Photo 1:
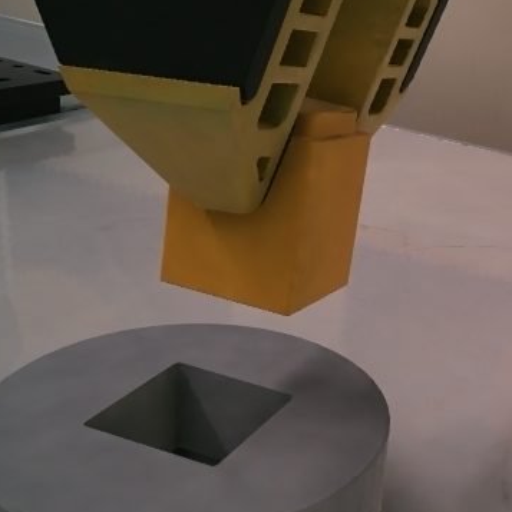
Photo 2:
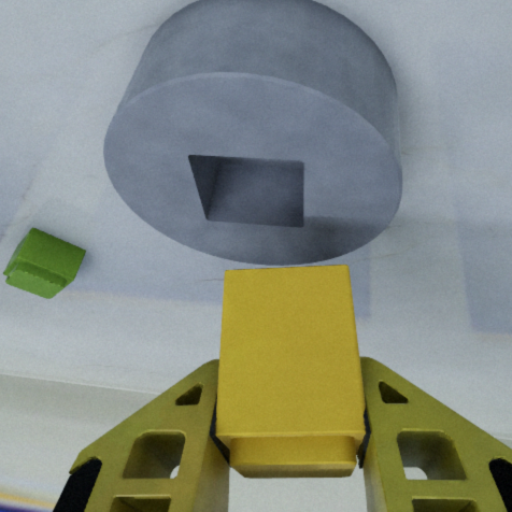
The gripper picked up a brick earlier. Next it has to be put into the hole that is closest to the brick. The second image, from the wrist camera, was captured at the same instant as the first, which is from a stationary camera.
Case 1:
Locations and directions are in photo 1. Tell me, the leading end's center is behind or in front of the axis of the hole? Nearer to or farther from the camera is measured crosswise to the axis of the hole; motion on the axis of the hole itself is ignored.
Behind
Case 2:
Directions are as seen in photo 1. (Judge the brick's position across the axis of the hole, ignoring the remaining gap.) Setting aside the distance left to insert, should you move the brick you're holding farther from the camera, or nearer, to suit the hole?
Nearer
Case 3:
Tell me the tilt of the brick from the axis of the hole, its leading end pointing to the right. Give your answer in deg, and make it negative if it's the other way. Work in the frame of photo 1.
-5
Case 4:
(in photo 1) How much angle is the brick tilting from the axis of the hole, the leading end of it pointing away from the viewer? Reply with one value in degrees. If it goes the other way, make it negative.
-6
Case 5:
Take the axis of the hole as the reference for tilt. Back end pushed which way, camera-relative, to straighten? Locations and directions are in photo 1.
Toward the camera.
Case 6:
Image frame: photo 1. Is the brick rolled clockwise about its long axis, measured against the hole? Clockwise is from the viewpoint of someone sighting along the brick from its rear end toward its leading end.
No
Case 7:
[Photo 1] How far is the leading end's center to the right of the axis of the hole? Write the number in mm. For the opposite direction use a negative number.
13.6
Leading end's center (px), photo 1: (259,282)
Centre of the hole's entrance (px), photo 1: (194,409)
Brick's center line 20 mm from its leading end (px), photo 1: (269,200)
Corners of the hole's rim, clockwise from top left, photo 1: (80,424), (177,361), (295,396), (214,467)
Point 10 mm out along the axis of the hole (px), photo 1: (194,372)
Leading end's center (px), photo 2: (289,293)
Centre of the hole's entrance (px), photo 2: (250,194)
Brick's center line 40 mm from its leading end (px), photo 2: (294,454)
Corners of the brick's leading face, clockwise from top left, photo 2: (223,269), (349,263), (344,313), (240,317)
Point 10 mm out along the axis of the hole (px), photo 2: (244,220)
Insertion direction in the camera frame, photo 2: [0.13, -0.80, 0.59]
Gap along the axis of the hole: 29.1 mm
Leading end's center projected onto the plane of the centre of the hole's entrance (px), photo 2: (298,209)
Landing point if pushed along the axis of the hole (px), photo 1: (255,388)
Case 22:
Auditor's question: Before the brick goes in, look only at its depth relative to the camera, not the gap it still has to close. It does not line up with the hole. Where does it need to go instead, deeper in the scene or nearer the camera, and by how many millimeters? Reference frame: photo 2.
Nearer the camera, 4.4 mm
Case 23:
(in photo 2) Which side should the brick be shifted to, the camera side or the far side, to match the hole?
The camera side, 4.4 mm.
